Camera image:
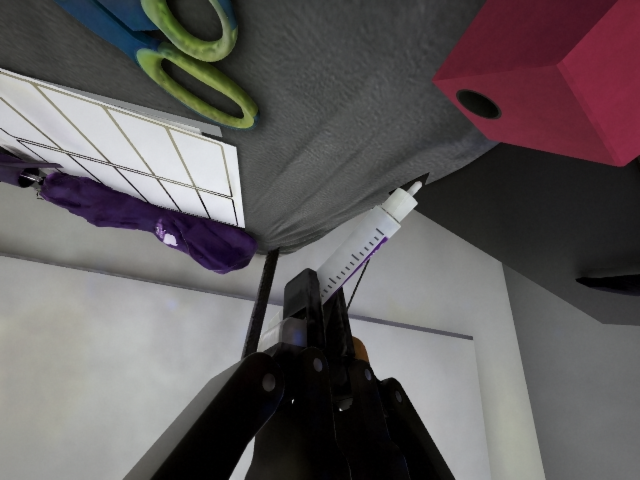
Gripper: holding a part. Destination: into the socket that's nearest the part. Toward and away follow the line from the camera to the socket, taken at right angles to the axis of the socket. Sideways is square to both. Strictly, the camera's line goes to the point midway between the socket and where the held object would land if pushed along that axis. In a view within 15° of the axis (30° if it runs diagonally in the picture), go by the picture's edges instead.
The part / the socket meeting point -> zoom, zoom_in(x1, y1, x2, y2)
zoom_in(290, 70, 540, 320)
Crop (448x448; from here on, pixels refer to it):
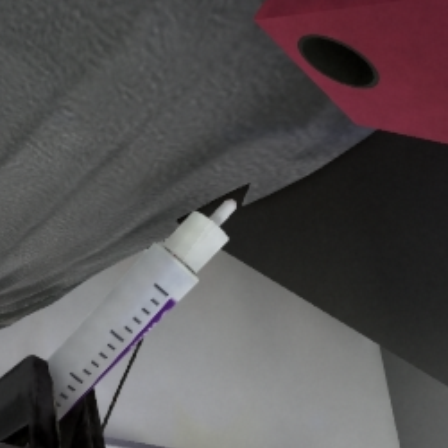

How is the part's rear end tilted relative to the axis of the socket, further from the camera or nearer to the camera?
Nearer

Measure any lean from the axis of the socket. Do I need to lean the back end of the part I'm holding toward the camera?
No.

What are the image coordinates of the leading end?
(234, 201)

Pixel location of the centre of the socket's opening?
(336, 62)

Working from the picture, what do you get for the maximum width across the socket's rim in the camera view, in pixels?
79 px

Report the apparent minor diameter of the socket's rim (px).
33 px

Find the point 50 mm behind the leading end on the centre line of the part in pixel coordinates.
(98, 342)

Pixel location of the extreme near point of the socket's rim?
(347, 48)

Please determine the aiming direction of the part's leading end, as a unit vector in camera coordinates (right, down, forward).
[0.64, -0.73, -0.25]

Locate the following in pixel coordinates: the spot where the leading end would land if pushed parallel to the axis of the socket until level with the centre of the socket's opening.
(348, 68)

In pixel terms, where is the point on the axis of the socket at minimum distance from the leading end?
(225, 194)
